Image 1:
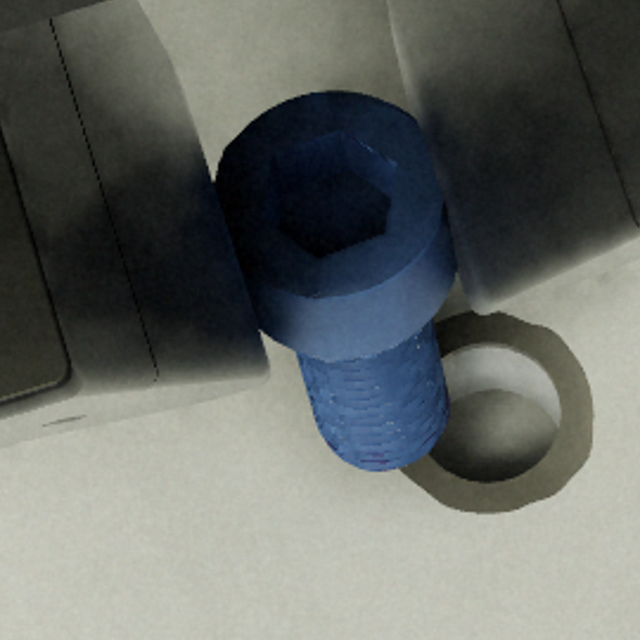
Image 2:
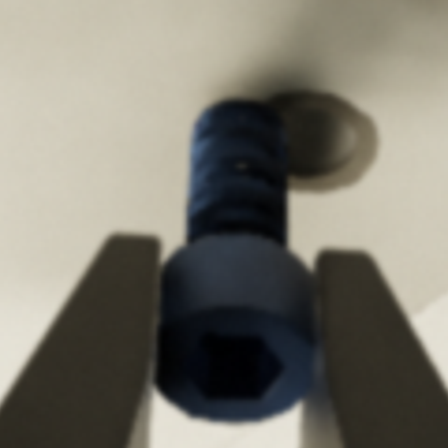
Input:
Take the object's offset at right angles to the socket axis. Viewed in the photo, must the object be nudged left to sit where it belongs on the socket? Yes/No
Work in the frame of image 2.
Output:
No
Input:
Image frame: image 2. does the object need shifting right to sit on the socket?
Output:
yes
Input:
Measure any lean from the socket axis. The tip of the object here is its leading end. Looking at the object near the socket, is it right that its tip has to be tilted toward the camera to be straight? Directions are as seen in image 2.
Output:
Yes
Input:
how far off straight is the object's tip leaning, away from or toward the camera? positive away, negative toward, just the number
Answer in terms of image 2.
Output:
+8°
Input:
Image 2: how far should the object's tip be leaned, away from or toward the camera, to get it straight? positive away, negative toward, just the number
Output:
-8°
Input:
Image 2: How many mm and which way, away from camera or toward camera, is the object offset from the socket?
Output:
2 mm toward the camera.
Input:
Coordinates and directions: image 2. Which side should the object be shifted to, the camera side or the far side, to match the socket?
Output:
The far side, 2 mm.
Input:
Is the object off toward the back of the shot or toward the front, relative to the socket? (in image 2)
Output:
Toward the front
